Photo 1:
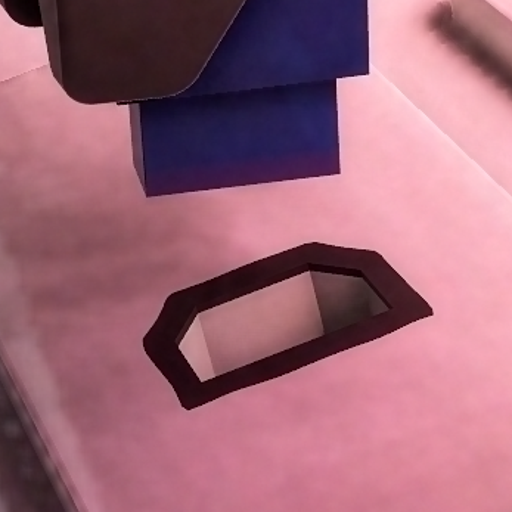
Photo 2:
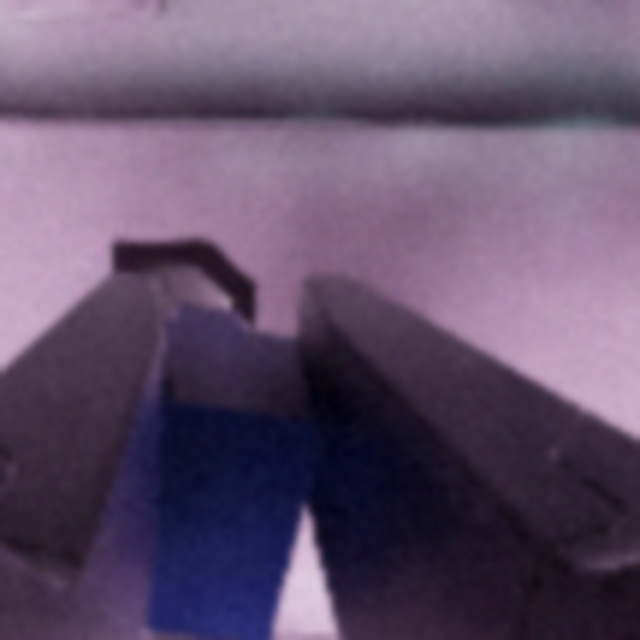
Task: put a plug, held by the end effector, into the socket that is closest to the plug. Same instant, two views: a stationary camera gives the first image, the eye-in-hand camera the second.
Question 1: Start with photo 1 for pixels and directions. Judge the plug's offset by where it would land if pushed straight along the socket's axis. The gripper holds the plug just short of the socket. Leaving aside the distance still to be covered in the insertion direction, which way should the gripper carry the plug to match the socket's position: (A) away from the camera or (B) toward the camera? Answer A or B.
B

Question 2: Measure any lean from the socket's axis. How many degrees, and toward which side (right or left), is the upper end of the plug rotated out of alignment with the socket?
10° to the right

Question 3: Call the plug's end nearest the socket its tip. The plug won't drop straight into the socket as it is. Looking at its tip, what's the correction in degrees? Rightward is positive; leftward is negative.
+10°

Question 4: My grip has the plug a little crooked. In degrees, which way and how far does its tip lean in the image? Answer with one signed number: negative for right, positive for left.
10°

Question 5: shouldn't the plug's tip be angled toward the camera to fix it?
no

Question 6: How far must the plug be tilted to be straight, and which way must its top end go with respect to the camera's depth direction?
5 degrees, top end toward the camera

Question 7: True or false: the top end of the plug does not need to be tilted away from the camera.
True
